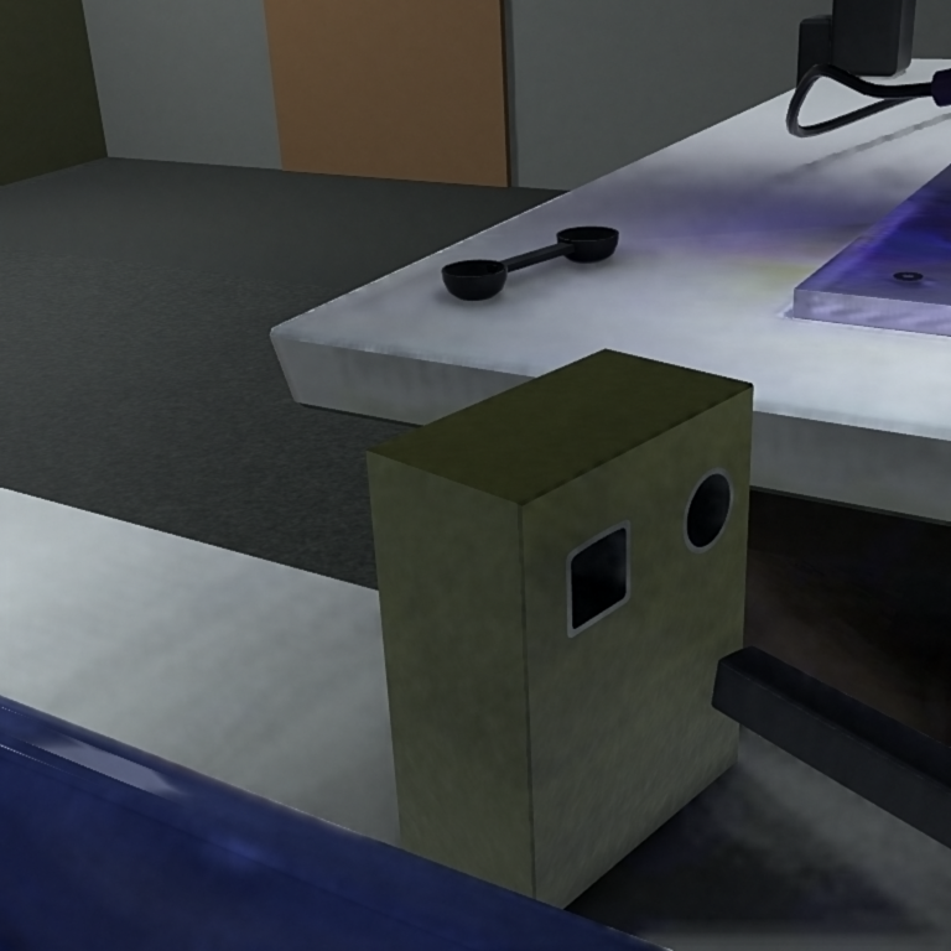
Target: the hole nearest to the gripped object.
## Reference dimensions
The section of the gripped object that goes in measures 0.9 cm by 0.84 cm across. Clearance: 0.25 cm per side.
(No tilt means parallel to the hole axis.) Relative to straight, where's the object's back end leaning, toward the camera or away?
It's leaning toward the camera.
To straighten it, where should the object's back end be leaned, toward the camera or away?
It should be leaned away from the camera.
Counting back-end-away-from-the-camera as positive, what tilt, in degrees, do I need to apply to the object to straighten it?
3 degrees
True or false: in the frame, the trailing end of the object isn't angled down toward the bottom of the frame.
False
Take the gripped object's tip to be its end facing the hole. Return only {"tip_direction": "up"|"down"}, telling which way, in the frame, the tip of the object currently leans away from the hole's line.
{"tip_direction": "up"}
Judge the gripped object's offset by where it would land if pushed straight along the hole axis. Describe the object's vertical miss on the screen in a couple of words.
Too far down
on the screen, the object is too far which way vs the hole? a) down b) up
a
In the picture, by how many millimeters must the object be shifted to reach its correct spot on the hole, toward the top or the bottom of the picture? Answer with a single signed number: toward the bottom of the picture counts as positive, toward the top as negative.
-6.5 mm
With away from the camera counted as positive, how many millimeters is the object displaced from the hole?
5.5 mm
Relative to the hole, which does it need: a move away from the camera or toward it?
toward
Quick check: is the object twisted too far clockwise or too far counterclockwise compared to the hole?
clockwise
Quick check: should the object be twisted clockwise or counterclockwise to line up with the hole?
counterclockwise
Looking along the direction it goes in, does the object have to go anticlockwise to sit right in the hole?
Yes
